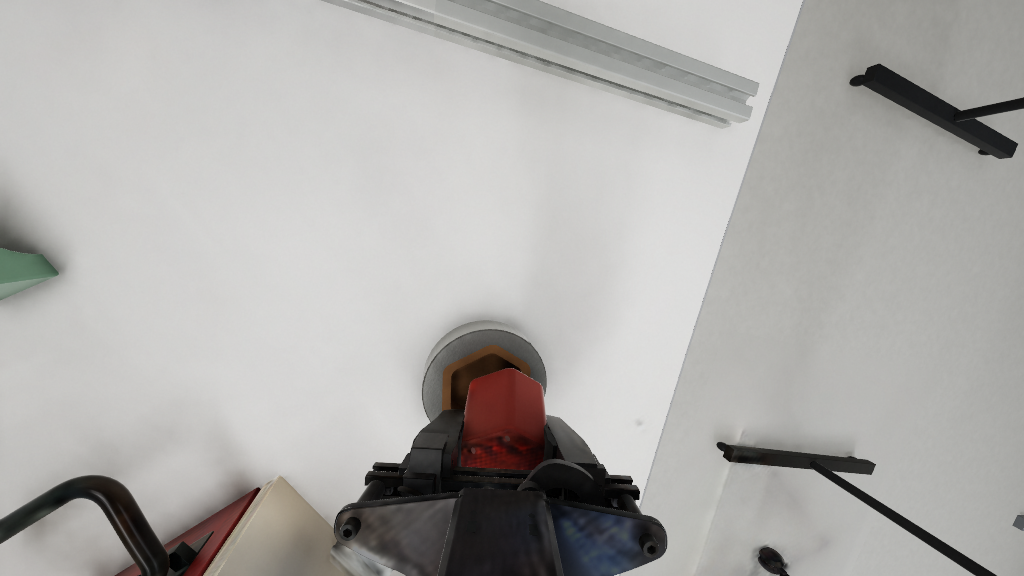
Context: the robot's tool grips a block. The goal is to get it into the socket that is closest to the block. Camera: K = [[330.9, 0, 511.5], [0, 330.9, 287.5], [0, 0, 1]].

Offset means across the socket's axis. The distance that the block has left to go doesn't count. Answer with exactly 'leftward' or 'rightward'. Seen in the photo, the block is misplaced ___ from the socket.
rightward
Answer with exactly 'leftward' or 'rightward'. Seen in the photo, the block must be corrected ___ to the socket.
leftward
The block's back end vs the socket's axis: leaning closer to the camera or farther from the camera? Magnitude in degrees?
Farther, 10°
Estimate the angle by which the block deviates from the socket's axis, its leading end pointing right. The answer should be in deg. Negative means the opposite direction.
+17
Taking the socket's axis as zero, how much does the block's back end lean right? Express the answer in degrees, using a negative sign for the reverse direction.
-17
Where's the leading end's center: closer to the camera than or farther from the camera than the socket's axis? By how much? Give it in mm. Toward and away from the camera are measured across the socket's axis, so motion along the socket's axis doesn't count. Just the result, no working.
Farther, 3 mm
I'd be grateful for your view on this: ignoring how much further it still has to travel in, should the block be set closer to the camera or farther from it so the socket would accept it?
closer
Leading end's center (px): [505, 396]
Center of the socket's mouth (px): [487, 389]
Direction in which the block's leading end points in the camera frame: [0.01, -0.43, 0.90]
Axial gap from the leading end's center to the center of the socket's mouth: 9 mm
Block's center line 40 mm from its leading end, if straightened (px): [523, 442]
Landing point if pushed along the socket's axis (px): [502, 389]
